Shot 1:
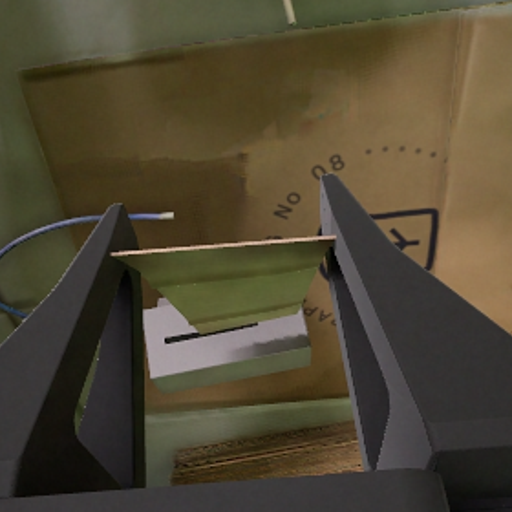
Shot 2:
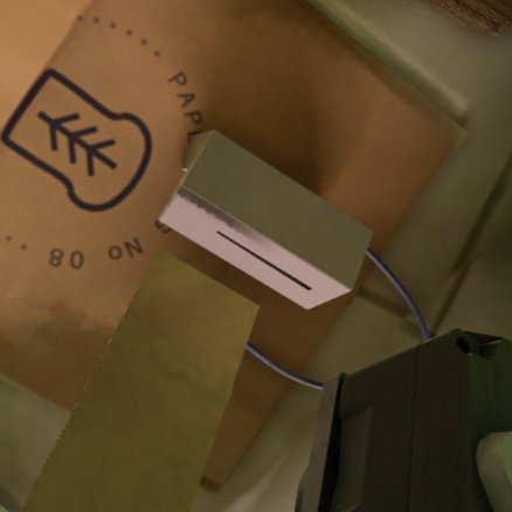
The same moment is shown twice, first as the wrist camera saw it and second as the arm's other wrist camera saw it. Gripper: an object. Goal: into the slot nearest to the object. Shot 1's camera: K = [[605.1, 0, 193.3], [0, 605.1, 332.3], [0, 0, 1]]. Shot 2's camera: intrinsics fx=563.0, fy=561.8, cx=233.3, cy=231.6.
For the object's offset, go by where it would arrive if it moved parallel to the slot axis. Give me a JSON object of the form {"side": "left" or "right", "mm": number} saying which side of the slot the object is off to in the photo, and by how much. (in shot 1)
{"side": "right", "mm": 18.2}
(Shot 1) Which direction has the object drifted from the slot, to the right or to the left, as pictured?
It has drifted to the right.
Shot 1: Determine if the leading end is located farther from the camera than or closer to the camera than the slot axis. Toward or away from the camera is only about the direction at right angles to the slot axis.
Closer
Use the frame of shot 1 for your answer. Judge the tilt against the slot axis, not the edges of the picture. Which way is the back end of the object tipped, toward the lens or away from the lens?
Toward the lens
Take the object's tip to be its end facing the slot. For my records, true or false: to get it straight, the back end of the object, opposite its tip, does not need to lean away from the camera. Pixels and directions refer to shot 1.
False
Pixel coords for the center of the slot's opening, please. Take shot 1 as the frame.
(211, 331)
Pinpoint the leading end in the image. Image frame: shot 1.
(248, 323)
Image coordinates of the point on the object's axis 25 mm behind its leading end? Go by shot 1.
(246, 317)
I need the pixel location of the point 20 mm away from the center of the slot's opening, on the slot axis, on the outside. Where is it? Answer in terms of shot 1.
(205, 316)
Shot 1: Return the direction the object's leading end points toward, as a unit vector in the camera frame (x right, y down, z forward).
[0.12, 0.09, 0.99]
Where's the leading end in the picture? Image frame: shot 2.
(209, 277)
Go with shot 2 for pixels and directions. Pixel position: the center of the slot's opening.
(264, 261)
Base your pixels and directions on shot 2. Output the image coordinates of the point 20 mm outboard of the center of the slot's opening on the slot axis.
(245, 301)
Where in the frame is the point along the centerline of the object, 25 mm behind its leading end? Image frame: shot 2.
(187, 330)
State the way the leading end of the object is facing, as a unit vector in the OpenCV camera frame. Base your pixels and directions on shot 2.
[0.28, -0.68, 0.68]
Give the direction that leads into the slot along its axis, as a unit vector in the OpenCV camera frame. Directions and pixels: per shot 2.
[0.40, -0.79, 0.46]
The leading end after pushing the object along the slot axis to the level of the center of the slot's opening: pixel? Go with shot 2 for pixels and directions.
(233, 231)
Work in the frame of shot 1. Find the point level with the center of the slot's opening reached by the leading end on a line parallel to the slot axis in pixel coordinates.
(252, 340)
